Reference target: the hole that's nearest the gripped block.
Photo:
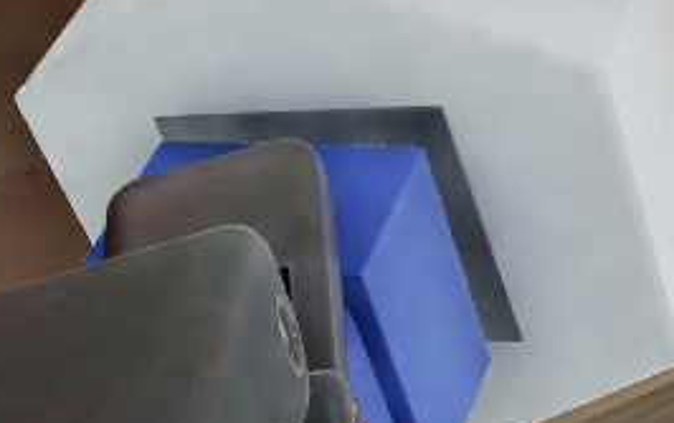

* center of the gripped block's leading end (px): (328,250)
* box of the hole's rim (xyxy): [151, 105, 524, 342]
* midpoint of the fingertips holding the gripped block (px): (272,308)
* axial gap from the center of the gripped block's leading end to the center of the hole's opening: 0.19 cm
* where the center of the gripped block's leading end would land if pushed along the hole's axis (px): (334,238)
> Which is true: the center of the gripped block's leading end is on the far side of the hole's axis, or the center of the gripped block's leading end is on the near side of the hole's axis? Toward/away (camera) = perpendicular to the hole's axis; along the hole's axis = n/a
far side
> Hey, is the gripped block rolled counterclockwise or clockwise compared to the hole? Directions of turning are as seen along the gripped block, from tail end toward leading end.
clockwise
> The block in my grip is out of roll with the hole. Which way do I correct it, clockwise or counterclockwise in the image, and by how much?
Counterclockwise, by 2°.
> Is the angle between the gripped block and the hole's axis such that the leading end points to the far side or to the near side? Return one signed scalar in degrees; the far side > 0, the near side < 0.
-1
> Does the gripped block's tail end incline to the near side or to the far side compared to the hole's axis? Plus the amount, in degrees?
far side, 1 degree
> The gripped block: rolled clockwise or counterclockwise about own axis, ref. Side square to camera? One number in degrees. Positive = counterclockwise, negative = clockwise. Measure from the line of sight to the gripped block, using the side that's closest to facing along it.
36
